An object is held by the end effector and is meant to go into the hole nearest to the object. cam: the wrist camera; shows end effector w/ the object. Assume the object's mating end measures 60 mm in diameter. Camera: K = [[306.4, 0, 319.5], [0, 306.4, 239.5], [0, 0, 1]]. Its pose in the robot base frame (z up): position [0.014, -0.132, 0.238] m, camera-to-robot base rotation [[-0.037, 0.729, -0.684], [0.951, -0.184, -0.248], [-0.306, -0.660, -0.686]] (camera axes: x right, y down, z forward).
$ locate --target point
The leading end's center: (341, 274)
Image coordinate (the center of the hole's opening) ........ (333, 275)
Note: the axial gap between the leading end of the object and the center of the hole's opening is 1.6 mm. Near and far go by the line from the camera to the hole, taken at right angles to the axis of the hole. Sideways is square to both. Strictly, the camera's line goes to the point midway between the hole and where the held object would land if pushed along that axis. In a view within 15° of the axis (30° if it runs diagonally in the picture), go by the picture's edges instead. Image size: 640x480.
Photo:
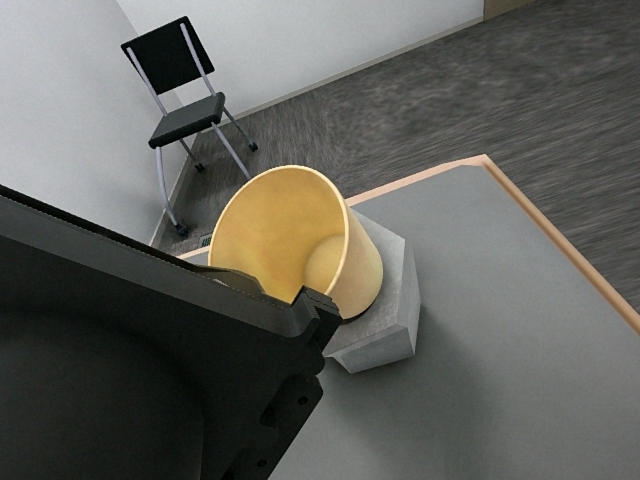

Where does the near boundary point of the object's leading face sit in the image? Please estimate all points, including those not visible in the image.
(379, 292)
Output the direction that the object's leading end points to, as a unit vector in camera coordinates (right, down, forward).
[0.47, 0.28, 0.84]
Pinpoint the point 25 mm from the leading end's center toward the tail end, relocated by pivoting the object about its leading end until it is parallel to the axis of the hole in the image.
(324, 265)
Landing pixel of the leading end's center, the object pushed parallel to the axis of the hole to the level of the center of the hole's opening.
(342, 274)
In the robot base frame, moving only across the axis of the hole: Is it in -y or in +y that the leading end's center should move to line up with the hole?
-y
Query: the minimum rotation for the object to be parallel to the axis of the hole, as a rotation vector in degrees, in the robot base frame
[-2, 0, 1]
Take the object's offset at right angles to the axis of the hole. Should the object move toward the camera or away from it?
away
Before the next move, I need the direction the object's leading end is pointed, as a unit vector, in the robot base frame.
[-0.39, 0.19, -0.90]
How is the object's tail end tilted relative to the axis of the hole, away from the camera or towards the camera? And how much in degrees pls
1.3° away
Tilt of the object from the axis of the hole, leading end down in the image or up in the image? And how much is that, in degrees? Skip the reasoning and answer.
1.4° up
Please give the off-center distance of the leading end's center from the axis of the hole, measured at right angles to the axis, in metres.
0.0059
